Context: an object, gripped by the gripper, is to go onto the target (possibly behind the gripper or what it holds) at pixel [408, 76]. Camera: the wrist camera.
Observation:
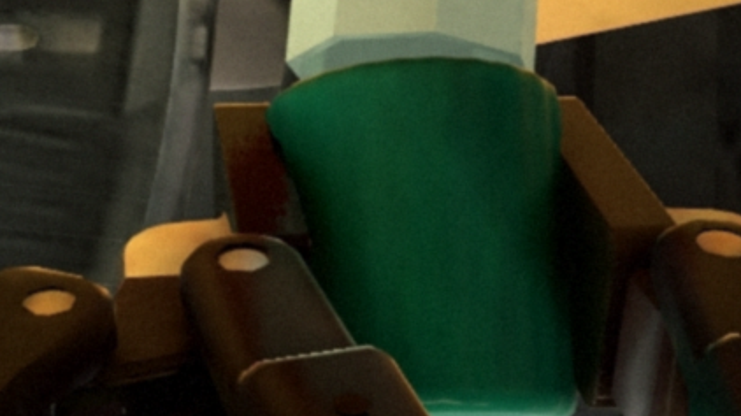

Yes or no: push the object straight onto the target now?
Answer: No. Swing the object's tail end 6° to the left, pivoting on its leading end. Shift the object 3 mm toward the viewer. Then slide it straight on.
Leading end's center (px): [408, 102]
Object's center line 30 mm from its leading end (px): [421, 351]
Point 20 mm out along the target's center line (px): [397, 240]
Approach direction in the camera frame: [0.10, -0.97, 0.22]
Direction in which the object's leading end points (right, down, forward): [-0.01, -0.97, 0.23]
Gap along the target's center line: 2 mm
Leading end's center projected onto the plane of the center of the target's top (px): [409, 83]
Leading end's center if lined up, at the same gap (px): [407, 94]
